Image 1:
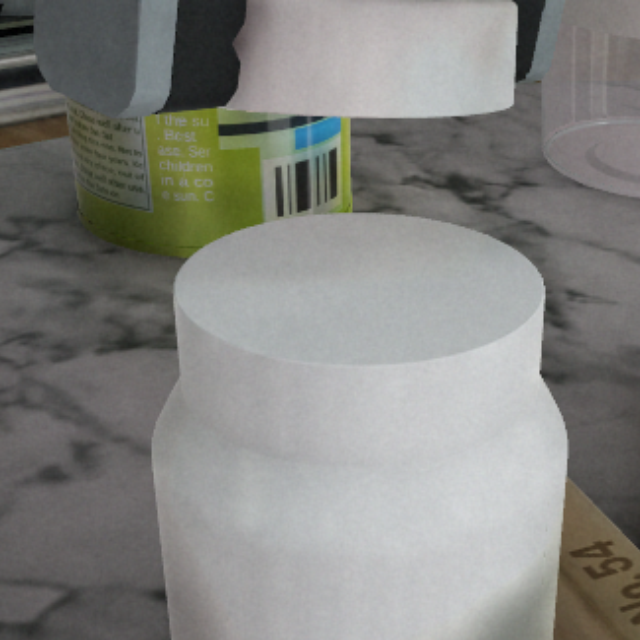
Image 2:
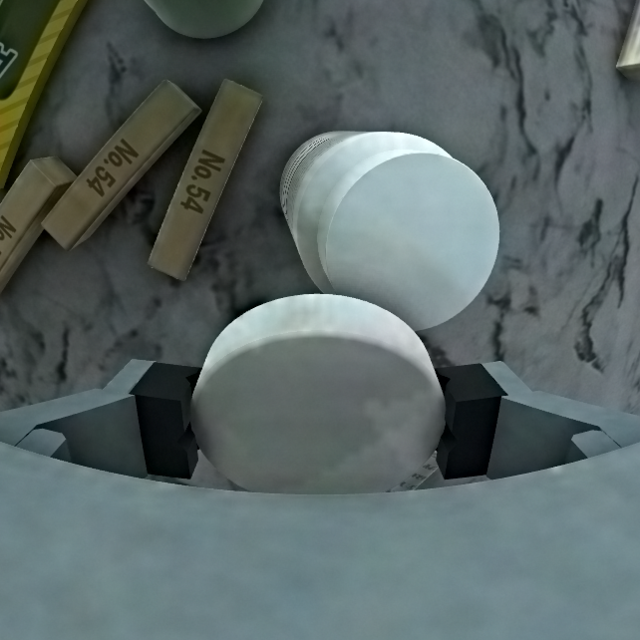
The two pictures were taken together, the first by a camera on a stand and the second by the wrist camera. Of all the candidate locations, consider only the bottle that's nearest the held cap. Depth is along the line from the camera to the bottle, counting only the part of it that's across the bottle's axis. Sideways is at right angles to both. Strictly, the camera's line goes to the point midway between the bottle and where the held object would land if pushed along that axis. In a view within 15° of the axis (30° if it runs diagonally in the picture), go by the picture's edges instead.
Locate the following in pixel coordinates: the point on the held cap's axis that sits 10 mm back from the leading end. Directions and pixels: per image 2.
[318, 425]

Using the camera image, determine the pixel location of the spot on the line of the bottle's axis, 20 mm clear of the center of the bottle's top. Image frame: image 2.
[458, 274]

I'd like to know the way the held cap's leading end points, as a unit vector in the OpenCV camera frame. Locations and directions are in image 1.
[-0.05, 0.94, 0.34]

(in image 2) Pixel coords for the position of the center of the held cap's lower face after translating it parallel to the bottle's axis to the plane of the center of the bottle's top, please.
[311, 368]

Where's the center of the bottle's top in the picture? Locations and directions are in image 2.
[418, 246]

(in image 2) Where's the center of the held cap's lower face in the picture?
[318, 392]

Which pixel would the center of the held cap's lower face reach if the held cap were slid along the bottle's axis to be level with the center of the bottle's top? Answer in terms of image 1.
[336, 169]

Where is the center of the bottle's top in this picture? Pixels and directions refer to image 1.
[362, 279]

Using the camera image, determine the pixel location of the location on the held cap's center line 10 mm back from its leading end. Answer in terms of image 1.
[334, 14]

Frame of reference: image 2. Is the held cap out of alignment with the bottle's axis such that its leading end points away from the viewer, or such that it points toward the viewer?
Toward

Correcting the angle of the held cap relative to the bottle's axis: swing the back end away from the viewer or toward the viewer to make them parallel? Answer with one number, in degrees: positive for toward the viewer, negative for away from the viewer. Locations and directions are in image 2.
1.5

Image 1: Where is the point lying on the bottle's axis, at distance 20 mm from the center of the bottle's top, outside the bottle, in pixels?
[360, 103]

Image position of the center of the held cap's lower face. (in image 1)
[334, 94]

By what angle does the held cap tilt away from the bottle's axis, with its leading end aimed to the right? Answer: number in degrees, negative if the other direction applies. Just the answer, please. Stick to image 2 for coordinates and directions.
10.4

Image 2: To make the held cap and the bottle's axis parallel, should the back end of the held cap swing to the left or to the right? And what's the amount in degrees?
Right, 10.4 deg

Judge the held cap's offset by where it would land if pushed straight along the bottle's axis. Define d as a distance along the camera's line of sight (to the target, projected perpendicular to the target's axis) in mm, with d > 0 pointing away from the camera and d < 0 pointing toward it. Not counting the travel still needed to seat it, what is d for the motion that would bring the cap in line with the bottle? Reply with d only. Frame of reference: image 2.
-11.5

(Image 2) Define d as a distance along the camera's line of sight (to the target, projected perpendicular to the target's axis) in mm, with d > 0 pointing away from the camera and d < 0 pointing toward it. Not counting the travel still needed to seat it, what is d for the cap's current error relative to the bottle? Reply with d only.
11.5
